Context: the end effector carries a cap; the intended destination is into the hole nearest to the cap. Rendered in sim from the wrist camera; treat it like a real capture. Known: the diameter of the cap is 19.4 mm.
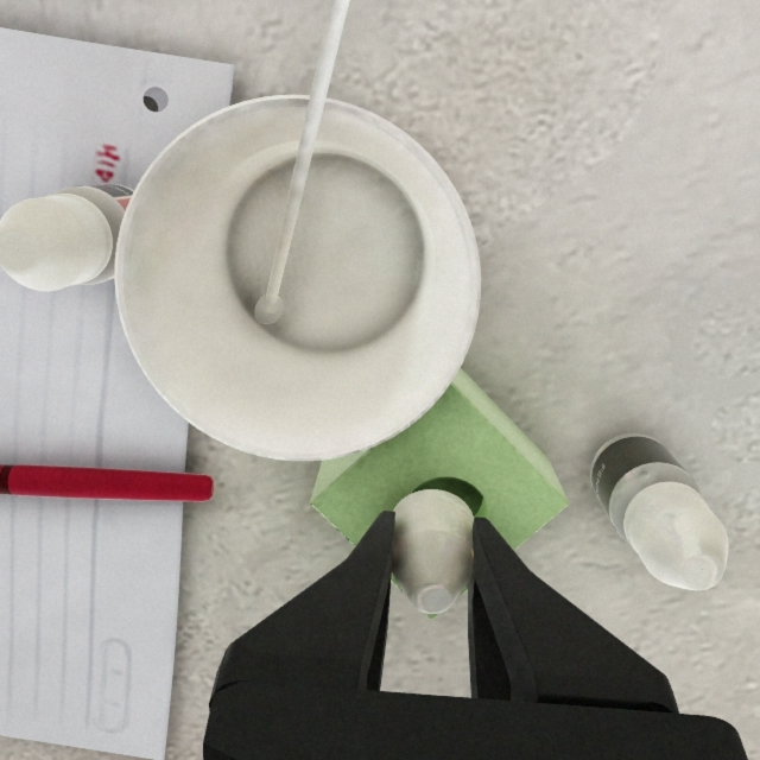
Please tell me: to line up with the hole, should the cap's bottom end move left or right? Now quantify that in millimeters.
3.3 mm right
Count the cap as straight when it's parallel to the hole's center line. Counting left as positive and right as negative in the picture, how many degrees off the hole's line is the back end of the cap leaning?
2°
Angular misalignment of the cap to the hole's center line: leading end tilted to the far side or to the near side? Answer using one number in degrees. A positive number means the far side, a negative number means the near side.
-13
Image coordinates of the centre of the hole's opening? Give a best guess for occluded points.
(445,517)
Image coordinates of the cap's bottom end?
(432,522)
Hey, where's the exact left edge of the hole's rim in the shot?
(403,520)
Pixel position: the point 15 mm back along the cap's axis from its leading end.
(432,564)
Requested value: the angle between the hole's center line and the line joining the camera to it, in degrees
23
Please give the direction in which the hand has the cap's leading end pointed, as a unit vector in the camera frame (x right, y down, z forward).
[0.05, -0.46, 0.89]
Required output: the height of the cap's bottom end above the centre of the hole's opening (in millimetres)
3.7
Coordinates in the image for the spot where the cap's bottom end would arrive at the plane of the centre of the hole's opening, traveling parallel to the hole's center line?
(431,516)
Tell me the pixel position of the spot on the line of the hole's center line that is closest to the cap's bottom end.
(446,523)
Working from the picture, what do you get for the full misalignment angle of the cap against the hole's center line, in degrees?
13
